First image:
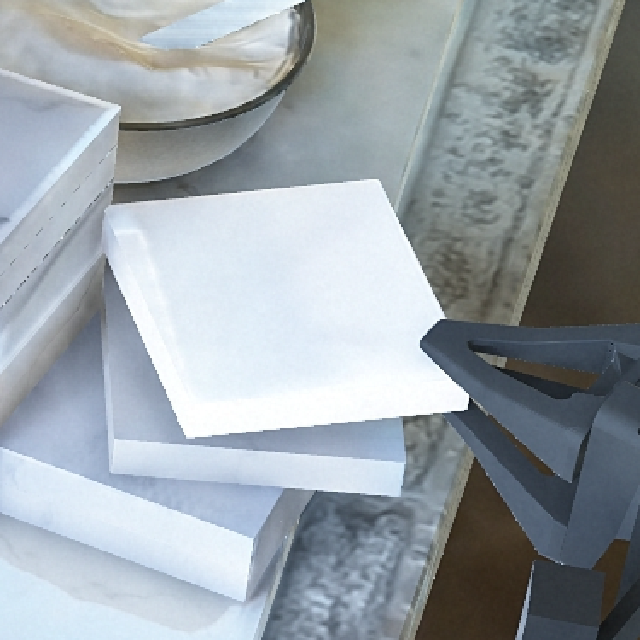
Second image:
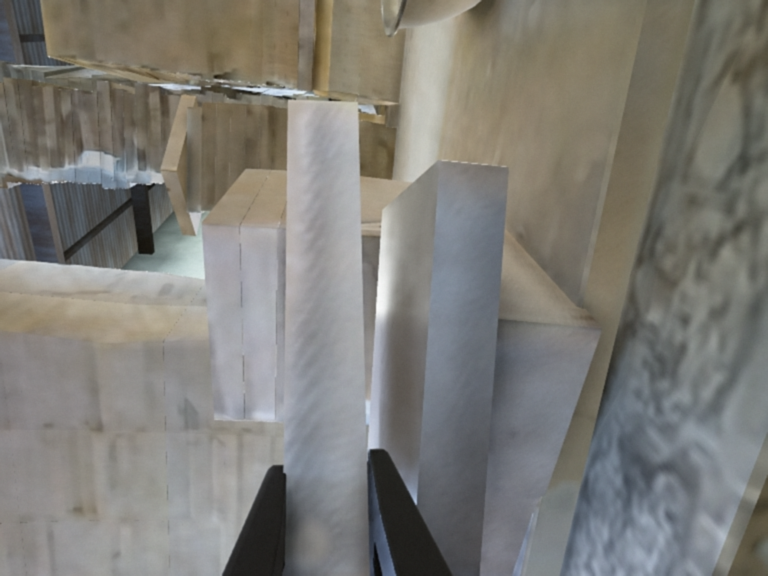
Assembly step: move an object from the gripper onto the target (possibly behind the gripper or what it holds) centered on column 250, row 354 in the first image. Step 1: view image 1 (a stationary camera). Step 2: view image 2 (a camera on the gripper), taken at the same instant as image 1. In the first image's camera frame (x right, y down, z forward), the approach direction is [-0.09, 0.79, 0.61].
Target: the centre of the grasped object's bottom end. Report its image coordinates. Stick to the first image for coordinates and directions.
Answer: (280, 322)
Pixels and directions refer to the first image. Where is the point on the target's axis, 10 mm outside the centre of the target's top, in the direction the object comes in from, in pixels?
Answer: (253, 331)
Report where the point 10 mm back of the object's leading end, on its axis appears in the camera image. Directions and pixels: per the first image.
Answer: (283, 300)
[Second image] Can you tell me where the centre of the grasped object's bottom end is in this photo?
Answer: (348, 352)
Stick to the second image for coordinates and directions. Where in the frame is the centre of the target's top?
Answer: (390, 353)
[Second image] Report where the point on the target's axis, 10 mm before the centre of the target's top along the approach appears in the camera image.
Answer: (358, 352)
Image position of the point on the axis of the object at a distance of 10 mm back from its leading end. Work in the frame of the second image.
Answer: (313, 353)
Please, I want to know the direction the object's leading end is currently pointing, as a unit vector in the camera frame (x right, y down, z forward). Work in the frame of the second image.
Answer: [0.99, 0.00, 0.13]
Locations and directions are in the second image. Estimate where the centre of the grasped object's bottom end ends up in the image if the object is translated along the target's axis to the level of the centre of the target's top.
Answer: (394, 354)
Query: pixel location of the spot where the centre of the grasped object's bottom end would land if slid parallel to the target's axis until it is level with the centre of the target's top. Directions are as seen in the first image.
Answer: (275, 353)
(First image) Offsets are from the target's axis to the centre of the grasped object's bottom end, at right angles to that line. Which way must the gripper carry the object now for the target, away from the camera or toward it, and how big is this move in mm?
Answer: Toward the camera, 2 mm.
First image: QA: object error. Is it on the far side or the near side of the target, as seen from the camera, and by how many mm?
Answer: Far side, 2 mm
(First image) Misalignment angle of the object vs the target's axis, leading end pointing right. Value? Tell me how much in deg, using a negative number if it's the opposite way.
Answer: -1.2
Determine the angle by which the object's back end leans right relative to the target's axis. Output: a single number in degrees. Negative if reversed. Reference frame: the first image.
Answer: 1.2
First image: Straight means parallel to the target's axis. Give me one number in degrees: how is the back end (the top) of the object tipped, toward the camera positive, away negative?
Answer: +3.6°
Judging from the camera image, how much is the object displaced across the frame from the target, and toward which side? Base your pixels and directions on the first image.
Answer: 8 mm toward the right
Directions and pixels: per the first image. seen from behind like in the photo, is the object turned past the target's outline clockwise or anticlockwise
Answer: anticlockwise
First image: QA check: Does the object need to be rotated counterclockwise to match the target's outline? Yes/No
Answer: No
